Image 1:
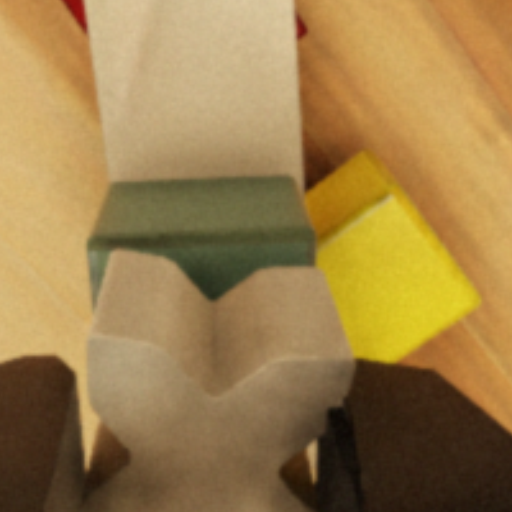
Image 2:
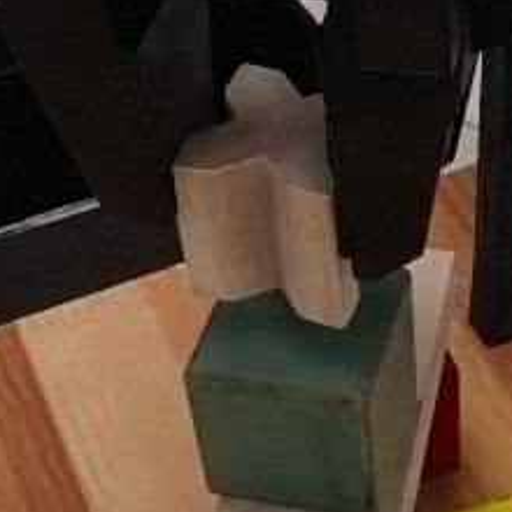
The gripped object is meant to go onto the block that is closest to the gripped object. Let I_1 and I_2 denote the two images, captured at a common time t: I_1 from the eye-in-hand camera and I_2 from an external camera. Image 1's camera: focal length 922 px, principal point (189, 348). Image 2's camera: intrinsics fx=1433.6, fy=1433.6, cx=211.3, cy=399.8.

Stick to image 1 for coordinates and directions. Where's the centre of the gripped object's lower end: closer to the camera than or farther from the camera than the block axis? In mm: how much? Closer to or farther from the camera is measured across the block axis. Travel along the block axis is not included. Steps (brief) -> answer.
Image 1: leading end at (206, 355), block at (205, 344)
Image 2: leading end at (299, 258), block at (298, 318)
Let g be the gap along the axis, d the offset away from image 1's camera, and s the offset to the right in image 1
s ≈ 0.1 mm
In image 1 it looks 1.3 mm out along the axis: 0.42 g + 0.91 d = 1.3
In image 2 it looks 8.9 mm out along the axis: 0.71 g - 0.65 d - 0.25 s = 8.9
Solving: g = 9.8 mm, d = -3.1 mm
=> 3.1 mm closer
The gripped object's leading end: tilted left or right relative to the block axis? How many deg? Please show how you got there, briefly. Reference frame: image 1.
Leading end at (206, 355)
20 mm back along its center line: (207, 440)
If it were straight, that would be at (209, 441)
The difference has a component of 1.4 px left
At about 10.07 px/mm, that's 1.4 / 10.07 = 0.1 mm
Its rear end leans asin(0.1 / 20) = 0° that way
=> 0°
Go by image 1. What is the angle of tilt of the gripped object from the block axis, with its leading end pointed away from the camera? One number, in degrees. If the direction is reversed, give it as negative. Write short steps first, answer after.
Leading end at (206, 355)
20 mm back along its center line: (207, 440)
If it were straight, that would be at (209, 441)
The difference has a component of 0.6 px closer to the camera
At about 8.71 px/mm, that's 0.6 / 8.71 = 0.1 mm
Its rear end leans asin(0.1 / 20) = 0° that way
=> 0
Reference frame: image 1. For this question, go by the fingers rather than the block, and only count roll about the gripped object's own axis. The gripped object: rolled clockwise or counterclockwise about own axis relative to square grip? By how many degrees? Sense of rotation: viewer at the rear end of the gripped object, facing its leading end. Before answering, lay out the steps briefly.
Across its leading end, its midline runs from (103, 345) to (308, 365)
Square in the fingers, that would run from (103, 358) to (309, 352)
So it's rolled about 8° clockwise
=> 8° clockwise
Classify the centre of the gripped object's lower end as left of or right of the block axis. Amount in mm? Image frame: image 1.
0.1 mm right
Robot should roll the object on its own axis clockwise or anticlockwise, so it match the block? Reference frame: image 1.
anticlockwise
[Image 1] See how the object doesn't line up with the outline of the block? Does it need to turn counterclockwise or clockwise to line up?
counterclockwise
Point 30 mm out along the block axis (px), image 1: (208, 468)
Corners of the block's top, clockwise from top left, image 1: (83, 238), (318, 229), (314, 440), (103, 447)
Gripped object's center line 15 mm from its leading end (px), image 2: (290, 179)
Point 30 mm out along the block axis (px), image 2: (280, 164)
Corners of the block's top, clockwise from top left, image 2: (238, 243), (413, 264), (366, 404), (178, 375)
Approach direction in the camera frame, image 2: [0.13, 0.67, 0.73]
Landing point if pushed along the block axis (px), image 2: (304, 305)
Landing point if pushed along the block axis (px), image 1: (205, 323)
